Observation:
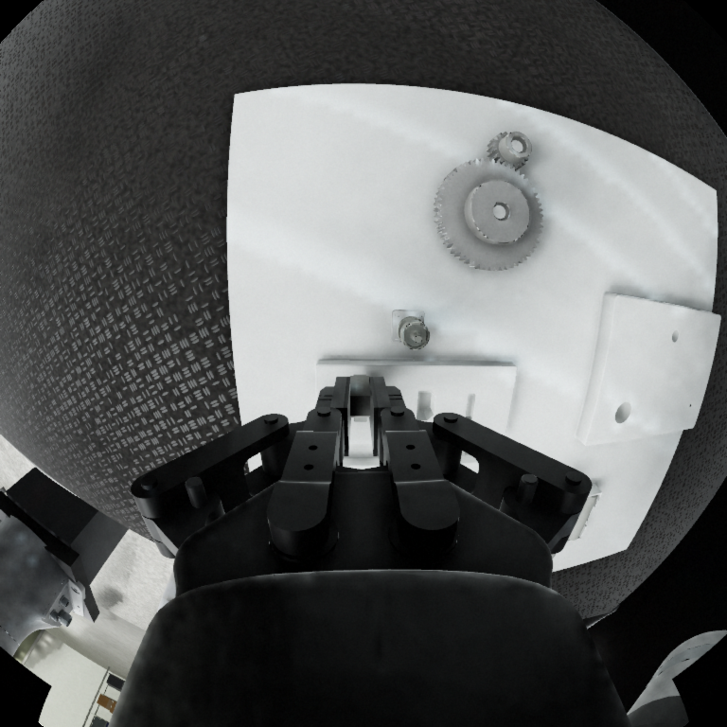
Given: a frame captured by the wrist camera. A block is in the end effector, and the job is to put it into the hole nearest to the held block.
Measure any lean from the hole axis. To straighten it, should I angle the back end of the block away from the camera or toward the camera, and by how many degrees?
Away from the camera, 7 degrees
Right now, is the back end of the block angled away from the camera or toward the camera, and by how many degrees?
Toward the camera, 7 degrees
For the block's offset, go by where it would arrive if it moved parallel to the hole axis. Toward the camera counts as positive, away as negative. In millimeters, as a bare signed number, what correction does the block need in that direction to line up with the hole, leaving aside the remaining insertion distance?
-12.3
